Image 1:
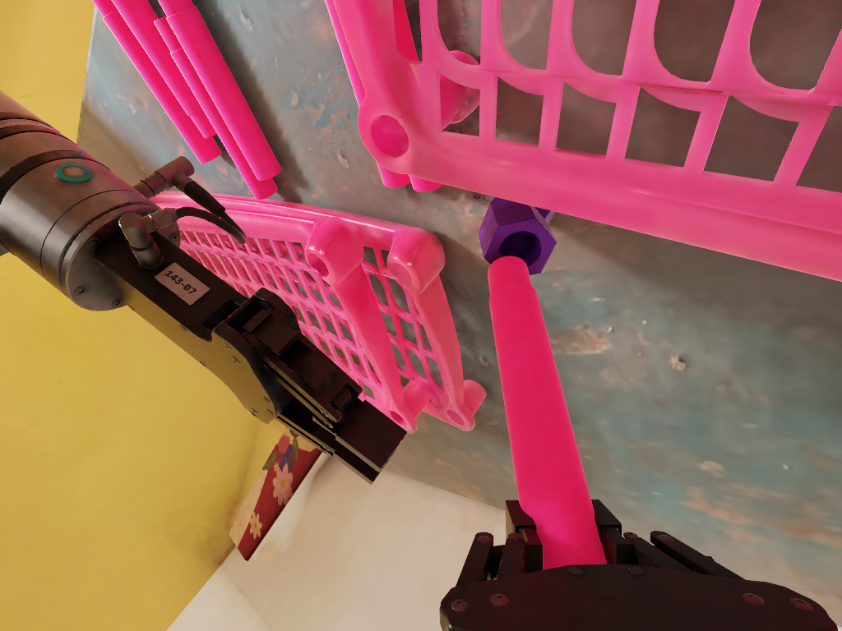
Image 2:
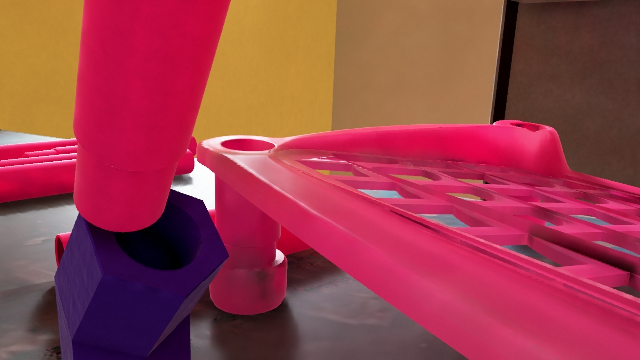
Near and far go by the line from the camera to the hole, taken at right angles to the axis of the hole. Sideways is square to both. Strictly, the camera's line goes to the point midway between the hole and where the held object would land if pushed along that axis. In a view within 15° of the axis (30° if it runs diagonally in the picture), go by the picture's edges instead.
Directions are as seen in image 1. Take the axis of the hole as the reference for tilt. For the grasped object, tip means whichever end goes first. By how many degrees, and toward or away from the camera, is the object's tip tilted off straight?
7.9 degrees, toward the camera.
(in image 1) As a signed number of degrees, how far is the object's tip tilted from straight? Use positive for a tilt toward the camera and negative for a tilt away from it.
+7.9°
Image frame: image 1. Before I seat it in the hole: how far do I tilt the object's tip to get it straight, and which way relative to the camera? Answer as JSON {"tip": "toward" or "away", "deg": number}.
{"tip": "away", "deg": 7.9}
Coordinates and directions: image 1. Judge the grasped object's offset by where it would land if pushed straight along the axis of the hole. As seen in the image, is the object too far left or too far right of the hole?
Too far left
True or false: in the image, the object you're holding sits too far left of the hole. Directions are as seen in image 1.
True
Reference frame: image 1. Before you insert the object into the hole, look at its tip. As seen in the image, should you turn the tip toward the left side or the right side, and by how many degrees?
The left side, 3.7 degrees
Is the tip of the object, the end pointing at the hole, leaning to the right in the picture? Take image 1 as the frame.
Yes
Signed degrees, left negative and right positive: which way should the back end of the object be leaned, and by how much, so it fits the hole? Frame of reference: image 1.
+3.7°
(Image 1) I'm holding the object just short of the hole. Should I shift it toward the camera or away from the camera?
I should shift it toward the camera.
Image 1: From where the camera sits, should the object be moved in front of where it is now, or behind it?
in front
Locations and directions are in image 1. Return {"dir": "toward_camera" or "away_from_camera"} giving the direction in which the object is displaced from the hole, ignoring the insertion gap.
{"dir": "away_from_camera"}
